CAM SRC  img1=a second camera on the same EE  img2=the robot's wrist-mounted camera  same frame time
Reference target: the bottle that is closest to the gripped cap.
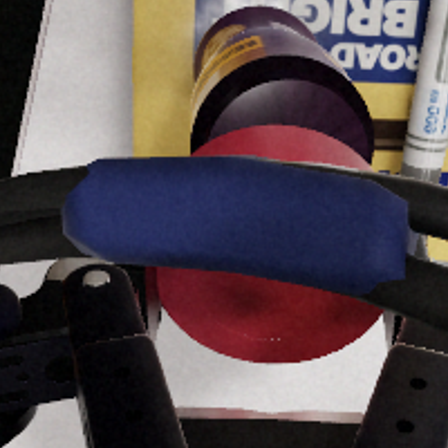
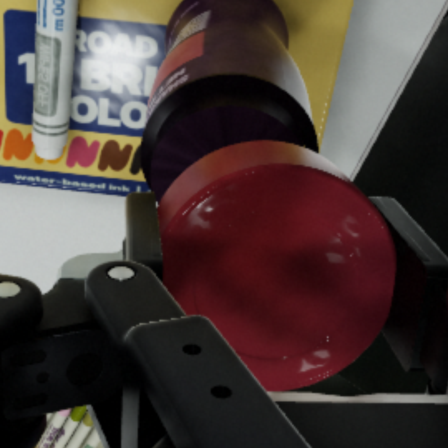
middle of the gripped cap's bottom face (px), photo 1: [275, 222]
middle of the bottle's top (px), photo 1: [287, 161]
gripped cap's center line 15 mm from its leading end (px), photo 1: [274, 265]
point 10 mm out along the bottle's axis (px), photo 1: [291, 173]
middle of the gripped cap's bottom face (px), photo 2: [258, 248]
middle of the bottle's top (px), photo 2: [228, 177]
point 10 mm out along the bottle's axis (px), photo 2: [228, 197]
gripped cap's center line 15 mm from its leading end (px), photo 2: [270, 275]
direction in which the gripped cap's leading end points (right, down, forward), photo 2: [0.01, -0.29, 0.96]
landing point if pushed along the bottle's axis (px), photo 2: [252, 171]
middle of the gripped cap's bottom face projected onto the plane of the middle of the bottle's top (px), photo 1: [263, 170]
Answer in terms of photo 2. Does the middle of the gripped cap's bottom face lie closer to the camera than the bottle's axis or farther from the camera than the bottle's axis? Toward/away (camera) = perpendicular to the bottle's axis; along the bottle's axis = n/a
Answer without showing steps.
closer
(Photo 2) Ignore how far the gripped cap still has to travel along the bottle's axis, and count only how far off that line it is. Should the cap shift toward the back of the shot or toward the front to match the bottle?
Toward the back
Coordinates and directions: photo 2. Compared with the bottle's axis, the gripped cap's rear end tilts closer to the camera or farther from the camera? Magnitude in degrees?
13.7 deg closer
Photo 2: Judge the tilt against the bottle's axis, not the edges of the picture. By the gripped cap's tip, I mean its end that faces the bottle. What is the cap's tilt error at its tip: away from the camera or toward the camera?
The tip is off by 13.7° away from the camera.
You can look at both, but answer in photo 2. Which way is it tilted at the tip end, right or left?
left
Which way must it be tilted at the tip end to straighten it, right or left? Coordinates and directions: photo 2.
right
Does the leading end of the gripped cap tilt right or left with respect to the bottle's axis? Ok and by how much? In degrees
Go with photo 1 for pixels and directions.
8.9 deg right
